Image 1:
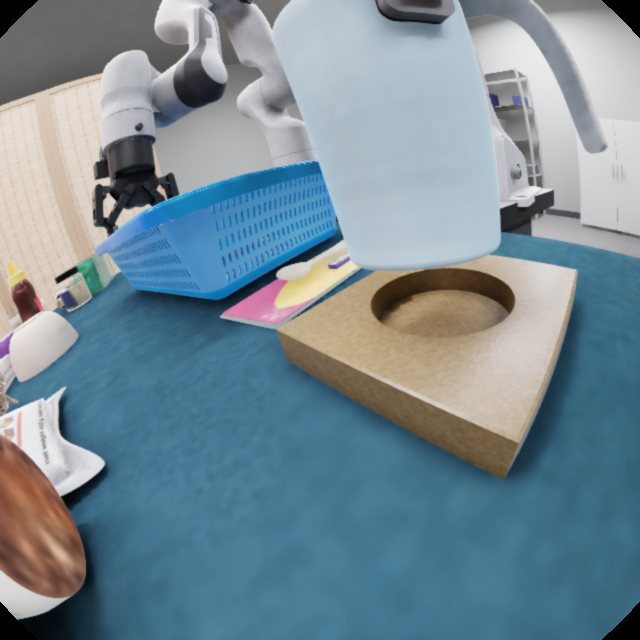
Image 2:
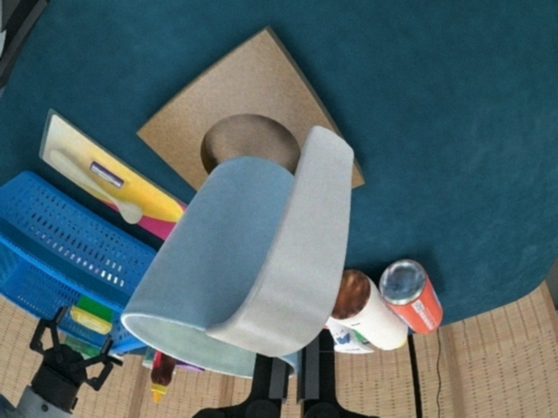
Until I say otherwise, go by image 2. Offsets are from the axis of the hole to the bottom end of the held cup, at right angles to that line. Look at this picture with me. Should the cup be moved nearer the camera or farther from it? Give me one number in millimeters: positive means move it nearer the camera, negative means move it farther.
+7.8 mm
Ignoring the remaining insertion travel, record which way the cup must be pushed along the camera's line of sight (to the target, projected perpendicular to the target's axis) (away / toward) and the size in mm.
Toward, 7.8 mm
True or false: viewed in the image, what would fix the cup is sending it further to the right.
False
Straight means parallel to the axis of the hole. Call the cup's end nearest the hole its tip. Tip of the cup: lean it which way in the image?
Left
